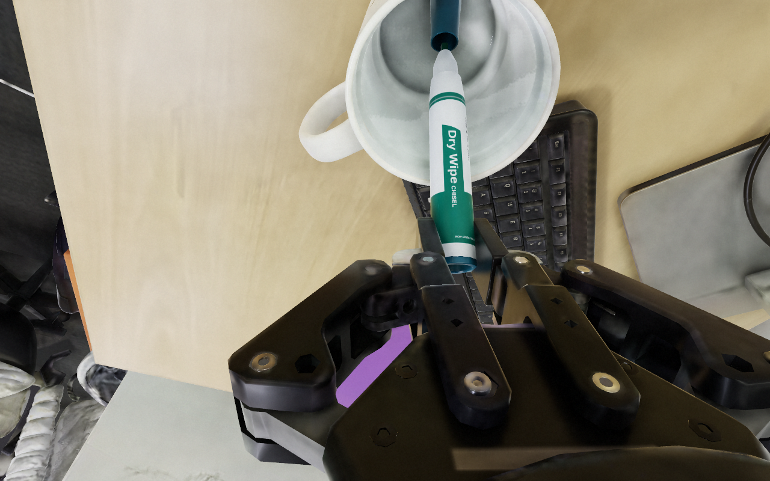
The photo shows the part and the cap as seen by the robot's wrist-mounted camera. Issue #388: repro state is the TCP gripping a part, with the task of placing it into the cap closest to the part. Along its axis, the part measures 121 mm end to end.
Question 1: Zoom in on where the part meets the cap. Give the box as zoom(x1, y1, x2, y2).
zoom(400, 10, 500, 110)
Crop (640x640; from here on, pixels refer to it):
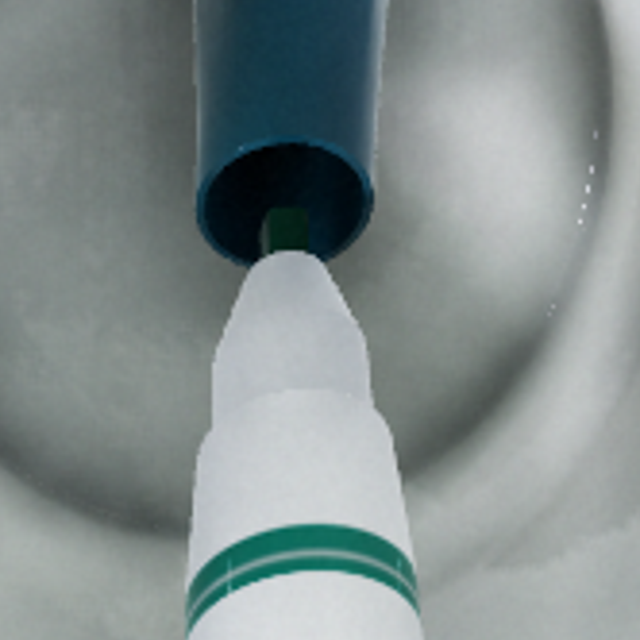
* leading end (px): (281, 214)
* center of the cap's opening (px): (284, 206)
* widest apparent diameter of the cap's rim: 161 px
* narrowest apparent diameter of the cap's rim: 121 px
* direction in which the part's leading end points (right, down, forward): [0.01, -0.95, 0.30]
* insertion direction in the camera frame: [0.07, -0.96, 0.27]

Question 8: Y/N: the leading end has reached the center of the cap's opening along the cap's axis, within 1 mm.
yes
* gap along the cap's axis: 1 mm
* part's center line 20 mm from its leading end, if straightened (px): (274, 422)
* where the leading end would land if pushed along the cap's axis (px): (281, 207)

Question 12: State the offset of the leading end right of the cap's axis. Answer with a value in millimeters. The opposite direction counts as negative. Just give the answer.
0

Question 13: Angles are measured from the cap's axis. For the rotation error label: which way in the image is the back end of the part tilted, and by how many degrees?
Right, 3.5°

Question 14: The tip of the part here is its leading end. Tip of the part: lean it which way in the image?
Right

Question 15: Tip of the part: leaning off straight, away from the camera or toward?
Away

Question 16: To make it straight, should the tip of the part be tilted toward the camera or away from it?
The tip should be tilted 1.6° toward the camera.
